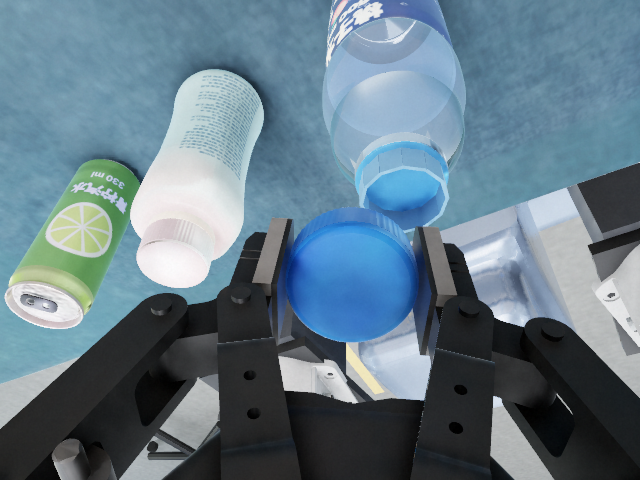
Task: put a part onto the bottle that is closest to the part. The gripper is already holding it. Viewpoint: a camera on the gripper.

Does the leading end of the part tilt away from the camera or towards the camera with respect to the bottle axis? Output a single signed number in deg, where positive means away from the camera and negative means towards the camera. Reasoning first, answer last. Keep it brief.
If it were straight, the part would be seen about 48° from end-on
It's seen about 24° from end-on
Its tail end leans 48 - 24 = 24° towards the camera, so its leading end points away from the camera
Answer: 24
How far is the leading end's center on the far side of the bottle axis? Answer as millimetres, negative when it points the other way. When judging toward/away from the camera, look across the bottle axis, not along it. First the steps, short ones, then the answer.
Leading end at (351, 266), bottle at (403, 201)
Gap along the axis ≈ 42.2 mm
Pushed straight on, it lands at (350, 183)
Its miss has a component of 21.9 px towards the camera
Scale that way ≈ 2.0 px/mm
Offset = 21.9 / 2.0 = 11.0 mm
Answer: -11.0
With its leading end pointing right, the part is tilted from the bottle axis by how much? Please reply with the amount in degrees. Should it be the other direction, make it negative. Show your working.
Leading end at (351, 266)
10 mm back along its center line: (351, 279)
If it were straight, that would be at (351, 290)
The difference has a component of 1.1 px right
At about 3.28 px/mm, that's 1.1 / 3.28 = 0.3 mm
Its tail end leans asin(0.3 / 10) = 2° that way, so its leading end points left
Answer: -2
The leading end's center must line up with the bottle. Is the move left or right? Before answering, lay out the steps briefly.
Leading end at (351, 266), bottle at (403, 201)
Gap along the axis ≈ 42.2 mm
Pushed straight on, it lands at (350, 183)
Its miss has a component of 51.6 px left
Scale that way ≈ 2.62 px/mm
Offset = 51.6 / 2.62 = 19.7 mm
Answer: Right
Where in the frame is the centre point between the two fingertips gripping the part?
(352, 255)
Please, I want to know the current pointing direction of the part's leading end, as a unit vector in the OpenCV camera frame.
[0.06, -0.36, 0.93]
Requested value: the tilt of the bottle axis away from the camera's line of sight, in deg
41
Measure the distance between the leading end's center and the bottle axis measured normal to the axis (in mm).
22.6
